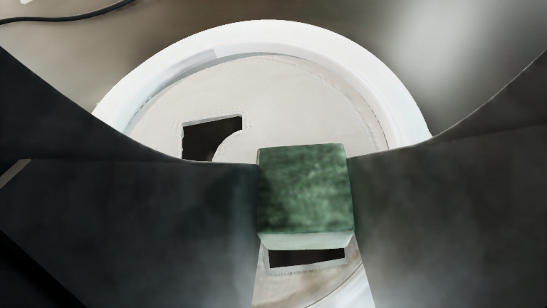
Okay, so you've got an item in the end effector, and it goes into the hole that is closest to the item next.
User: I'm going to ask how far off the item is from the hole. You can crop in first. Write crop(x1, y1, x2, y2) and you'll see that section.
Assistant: crop(240, 110, 420, 290)
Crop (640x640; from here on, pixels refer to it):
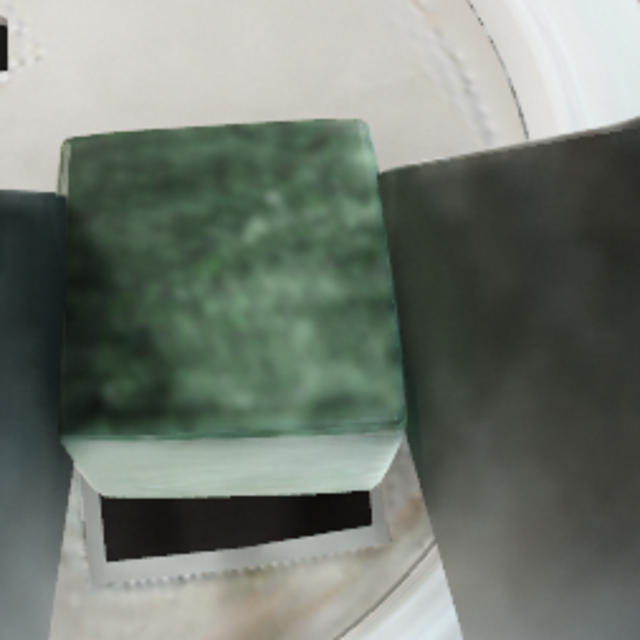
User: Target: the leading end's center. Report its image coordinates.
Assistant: (229, 361)
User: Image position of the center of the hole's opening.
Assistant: (217, 422)
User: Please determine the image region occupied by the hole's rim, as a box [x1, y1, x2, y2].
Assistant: [57, 268, 399, 592]
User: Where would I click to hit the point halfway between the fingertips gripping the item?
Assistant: (213, 223)
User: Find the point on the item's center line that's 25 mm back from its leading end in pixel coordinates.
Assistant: (221, 284)
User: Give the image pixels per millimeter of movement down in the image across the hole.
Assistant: 8.1
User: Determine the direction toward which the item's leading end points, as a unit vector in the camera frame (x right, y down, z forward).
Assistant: [0.12, 0.45, 0.88]
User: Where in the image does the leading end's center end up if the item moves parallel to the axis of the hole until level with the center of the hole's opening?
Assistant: (231, 397)
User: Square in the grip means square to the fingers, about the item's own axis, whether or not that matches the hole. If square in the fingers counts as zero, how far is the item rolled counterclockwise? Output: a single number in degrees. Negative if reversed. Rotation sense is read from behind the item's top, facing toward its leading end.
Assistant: -1
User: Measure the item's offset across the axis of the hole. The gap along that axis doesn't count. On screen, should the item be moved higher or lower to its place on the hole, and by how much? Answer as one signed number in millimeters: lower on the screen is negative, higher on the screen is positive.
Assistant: -3 mm
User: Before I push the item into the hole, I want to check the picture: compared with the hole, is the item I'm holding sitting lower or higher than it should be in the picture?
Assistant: higher
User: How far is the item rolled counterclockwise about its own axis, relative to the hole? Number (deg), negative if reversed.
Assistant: -8
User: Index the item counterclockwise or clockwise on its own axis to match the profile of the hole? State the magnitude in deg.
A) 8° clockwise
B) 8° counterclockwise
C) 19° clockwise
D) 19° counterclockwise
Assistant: B
